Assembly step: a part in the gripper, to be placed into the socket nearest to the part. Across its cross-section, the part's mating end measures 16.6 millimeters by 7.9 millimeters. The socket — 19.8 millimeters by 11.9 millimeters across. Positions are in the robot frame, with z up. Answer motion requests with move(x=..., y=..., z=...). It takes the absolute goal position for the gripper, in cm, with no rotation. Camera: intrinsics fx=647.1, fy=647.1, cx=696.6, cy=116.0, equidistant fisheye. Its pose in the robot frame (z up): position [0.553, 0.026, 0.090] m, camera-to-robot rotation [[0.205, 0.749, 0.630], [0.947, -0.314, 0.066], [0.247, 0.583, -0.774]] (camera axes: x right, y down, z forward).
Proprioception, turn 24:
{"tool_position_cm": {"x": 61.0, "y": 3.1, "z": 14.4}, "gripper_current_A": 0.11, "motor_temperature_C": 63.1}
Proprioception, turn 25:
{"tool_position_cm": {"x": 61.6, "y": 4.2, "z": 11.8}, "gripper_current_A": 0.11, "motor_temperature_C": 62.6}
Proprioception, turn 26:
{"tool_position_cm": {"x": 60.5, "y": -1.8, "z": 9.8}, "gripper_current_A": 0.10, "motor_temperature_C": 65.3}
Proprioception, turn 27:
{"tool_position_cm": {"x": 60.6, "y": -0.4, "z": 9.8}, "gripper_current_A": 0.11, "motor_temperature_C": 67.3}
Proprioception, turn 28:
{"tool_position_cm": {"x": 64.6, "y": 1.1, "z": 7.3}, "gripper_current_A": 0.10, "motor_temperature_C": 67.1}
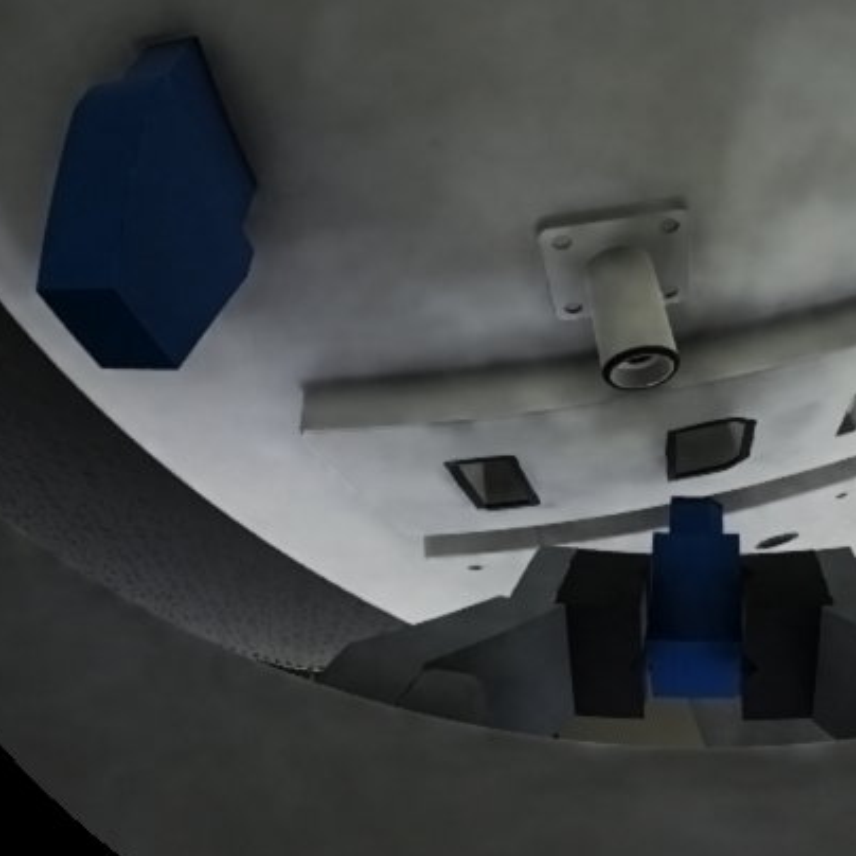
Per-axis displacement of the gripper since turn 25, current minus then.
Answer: {"x": 3.0, "y": -3.1, "z": -4.5}
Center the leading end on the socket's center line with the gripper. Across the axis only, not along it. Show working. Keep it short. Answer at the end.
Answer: Now at {"x": 64.6, "y": 1.1, "z": 7.3}
Move by {"x": 0.1, "y": 0.6, "z": 0.0}
x: 64.6 + 0.1 = 64.7
y: 1.1 + 0.6 = 1.7
z: 7.3 + 0.0 = 7.3
So: move(x=64.7, y=1.7, z=7.3)
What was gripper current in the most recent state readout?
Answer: 0.10 A
